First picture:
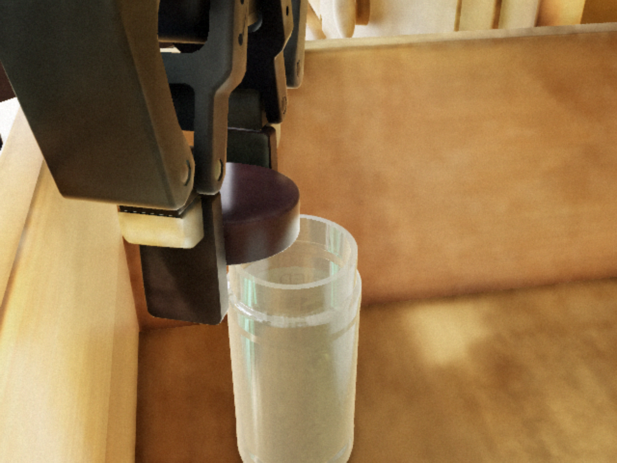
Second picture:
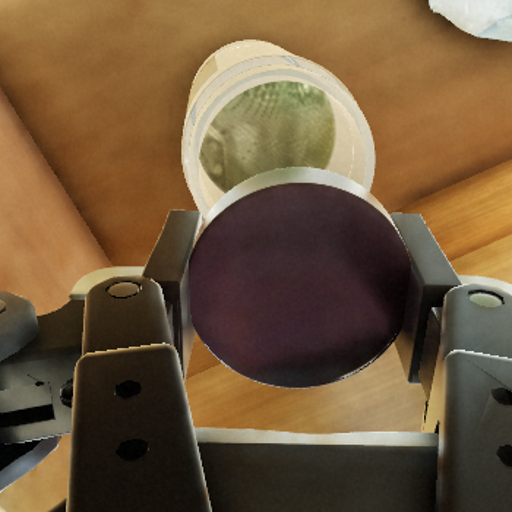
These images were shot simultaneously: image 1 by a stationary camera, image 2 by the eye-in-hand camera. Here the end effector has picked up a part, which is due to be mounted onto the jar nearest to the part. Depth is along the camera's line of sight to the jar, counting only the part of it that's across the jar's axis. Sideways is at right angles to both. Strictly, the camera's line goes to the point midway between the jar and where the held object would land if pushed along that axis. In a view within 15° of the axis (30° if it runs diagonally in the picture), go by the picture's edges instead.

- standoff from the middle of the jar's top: 5.8 mm
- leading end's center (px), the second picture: (296, 270)
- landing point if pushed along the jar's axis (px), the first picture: (225, 244)
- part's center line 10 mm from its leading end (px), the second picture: (298, 291)
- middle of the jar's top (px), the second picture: (283, 170)
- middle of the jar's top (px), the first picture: (292, 248)
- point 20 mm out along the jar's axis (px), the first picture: (291, 190)
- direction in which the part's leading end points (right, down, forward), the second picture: [0.01, -0.44, 0.90]
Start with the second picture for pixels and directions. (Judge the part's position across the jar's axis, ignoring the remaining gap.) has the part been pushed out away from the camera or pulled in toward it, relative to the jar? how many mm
pushed out away from the camera, 19.3 mm
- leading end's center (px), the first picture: (224, 228)
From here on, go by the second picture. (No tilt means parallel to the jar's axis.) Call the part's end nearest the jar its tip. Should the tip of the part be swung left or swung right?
It should be swung left.
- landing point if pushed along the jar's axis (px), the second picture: (292, 259)
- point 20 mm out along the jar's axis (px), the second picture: (299, 199)
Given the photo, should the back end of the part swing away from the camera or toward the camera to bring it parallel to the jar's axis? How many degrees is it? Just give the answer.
away, 3°
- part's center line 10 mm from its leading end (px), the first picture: (223, 197)
